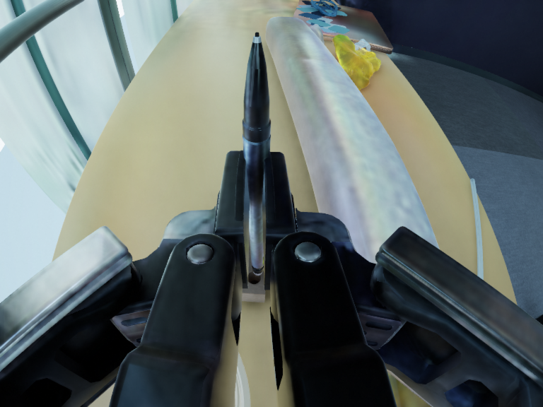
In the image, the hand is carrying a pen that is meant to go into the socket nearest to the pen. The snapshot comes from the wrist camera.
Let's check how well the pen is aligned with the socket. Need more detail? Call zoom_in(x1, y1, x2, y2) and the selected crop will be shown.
zoom_in(200, 230, 300, 330)
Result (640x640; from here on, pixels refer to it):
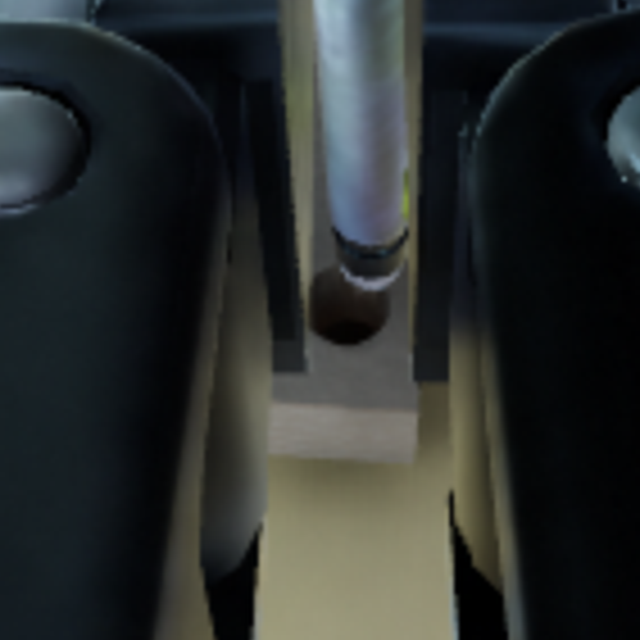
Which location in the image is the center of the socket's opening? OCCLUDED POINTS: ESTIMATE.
[345, 304]
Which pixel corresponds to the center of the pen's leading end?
[371, 261]
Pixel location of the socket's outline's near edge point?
[347, 346]
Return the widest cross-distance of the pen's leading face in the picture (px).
62 px
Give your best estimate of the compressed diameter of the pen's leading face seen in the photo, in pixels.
58 px
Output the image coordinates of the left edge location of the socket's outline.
[301, 305]
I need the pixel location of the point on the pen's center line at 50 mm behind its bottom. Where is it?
[367, 59]
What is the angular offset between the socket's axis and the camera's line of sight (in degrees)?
17 degrees
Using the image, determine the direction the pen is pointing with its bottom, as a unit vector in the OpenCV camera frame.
[-0.04, 0.54, 0.84]
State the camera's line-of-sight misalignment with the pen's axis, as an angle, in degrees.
18 degrees
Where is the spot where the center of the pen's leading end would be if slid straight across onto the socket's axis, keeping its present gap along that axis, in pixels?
[345, 295]
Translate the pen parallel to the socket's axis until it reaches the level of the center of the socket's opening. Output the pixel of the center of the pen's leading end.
[371, 270]
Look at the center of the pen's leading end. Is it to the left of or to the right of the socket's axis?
right
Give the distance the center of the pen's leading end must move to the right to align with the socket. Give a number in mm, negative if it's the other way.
-2.8
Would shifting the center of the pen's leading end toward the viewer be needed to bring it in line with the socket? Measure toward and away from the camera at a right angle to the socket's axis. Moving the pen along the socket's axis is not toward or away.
yes
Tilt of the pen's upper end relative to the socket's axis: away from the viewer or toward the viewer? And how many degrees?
toward, 1 degree
